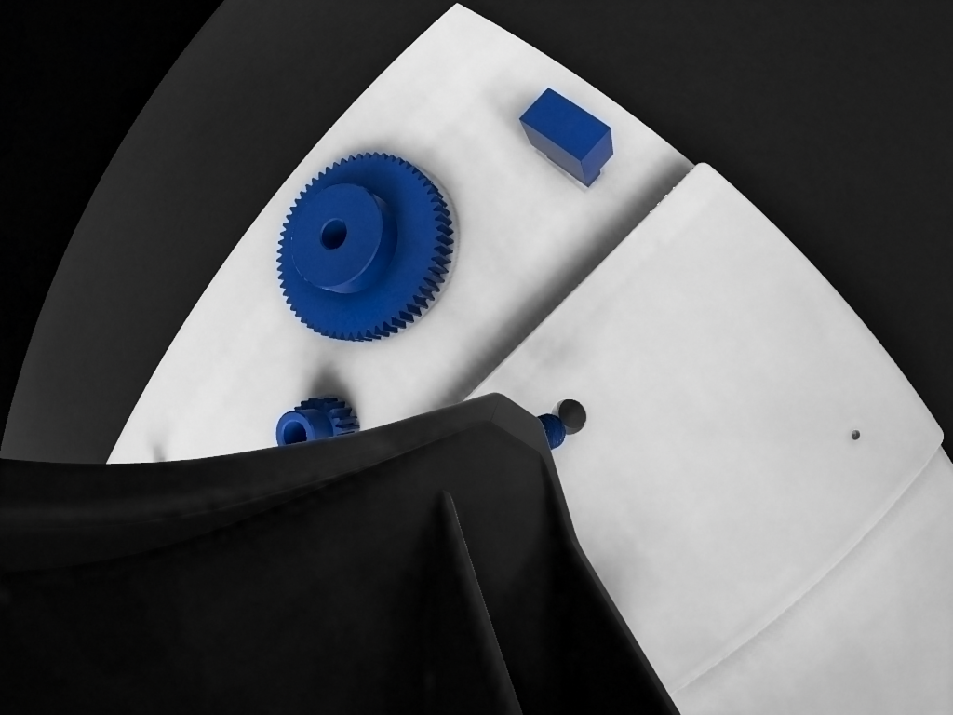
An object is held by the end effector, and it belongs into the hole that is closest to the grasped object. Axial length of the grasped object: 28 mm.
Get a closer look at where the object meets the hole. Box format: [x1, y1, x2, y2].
[500, 370, 600, 470]
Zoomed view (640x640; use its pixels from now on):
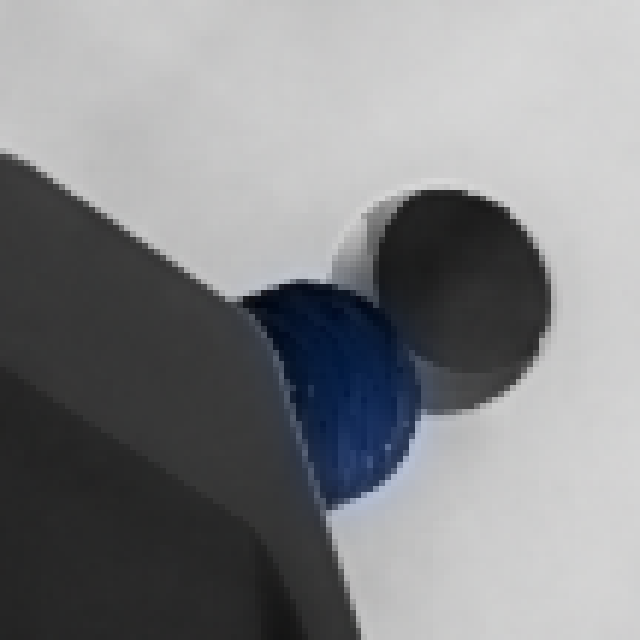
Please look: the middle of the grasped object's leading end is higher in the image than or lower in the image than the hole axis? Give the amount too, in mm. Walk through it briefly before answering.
Leading end at (314, 392), hole at (437, 300)
Gap along the axis ≈ 15.0 mm
Pushed straight in, it lands at (371, 350)
Its miss has a component of 51.8 px down in the image
Scale that way ≈ 24.63 px/mm
Offset = 51.8 / 24.63 = 2.1 mm
Final answer: 2.1 mm lower
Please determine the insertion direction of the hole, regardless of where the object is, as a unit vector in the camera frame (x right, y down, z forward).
[0.30, 0.03, 0.95]
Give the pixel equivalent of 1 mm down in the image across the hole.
24.7
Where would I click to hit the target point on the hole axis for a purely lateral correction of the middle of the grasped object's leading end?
(389, 334)
